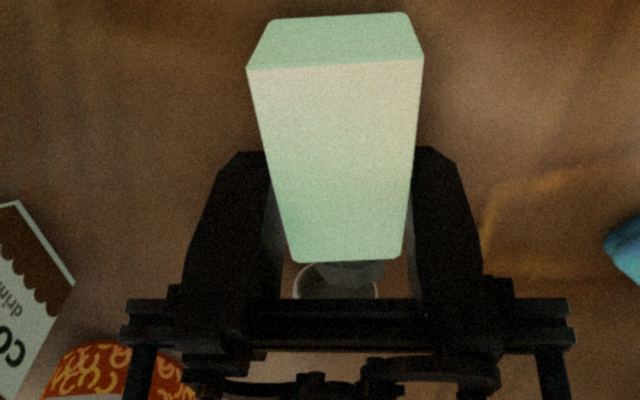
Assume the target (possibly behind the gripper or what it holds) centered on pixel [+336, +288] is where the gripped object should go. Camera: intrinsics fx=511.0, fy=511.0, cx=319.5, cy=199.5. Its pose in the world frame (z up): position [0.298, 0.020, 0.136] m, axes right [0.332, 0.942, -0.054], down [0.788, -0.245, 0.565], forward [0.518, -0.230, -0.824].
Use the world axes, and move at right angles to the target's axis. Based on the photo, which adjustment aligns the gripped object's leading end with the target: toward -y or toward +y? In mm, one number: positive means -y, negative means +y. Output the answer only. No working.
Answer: 2.9

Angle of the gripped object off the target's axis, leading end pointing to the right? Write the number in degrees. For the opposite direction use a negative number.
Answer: 9

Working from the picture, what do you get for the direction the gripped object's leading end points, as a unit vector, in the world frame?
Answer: [0.96, -0.26, 0.00]

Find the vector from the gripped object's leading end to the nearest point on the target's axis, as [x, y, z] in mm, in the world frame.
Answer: [-1.5, -2.9, -3.2]

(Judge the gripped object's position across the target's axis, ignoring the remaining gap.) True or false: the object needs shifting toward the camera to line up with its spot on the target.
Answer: False

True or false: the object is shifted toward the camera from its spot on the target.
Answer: True

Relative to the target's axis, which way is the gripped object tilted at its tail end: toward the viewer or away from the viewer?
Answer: away

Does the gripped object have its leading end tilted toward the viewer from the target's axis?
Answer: yes

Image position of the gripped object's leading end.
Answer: x=351, y=262

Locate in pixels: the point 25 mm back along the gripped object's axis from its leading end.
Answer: x=348, y=193

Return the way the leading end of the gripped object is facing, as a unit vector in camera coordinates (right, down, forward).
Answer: [0.07, 0.82, 0.56]

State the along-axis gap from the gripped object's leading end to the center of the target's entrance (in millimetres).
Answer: 15.6

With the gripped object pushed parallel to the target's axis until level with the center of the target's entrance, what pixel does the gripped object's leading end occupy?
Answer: x=345, y=296

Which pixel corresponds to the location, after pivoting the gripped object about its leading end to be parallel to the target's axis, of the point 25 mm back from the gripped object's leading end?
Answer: x=362, y=197
